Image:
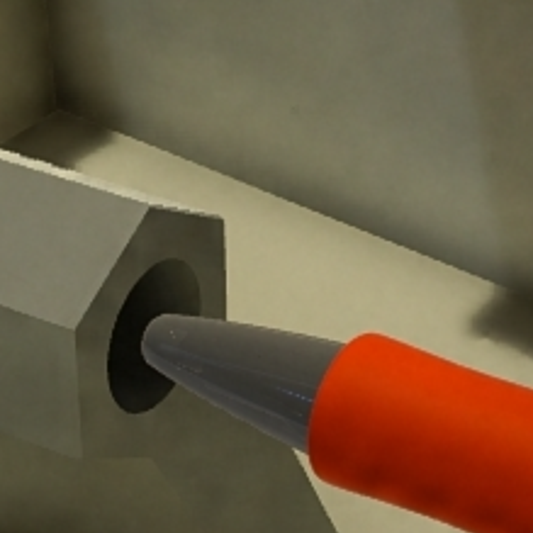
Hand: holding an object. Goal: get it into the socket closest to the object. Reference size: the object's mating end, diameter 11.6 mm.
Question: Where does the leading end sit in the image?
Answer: [154, 337]
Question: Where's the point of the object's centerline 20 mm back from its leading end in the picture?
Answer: [379, 417]
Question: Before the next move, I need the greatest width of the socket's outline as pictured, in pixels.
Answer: 161
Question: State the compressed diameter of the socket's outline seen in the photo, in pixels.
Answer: 82
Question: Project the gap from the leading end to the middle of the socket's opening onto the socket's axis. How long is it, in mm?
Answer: 2.8 mm
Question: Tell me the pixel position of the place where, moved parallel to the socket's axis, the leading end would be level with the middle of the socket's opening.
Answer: [124, 328]
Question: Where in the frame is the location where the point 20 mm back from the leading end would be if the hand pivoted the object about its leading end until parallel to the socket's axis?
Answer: [379, 413]
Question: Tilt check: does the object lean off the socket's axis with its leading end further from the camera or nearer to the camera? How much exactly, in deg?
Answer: 0.5° nearer
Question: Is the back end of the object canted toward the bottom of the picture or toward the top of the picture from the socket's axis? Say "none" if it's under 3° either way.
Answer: none
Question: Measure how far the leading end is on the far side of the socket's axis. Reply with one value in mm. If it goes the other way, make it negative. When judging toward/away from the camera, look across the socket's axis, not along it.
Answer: -4.7
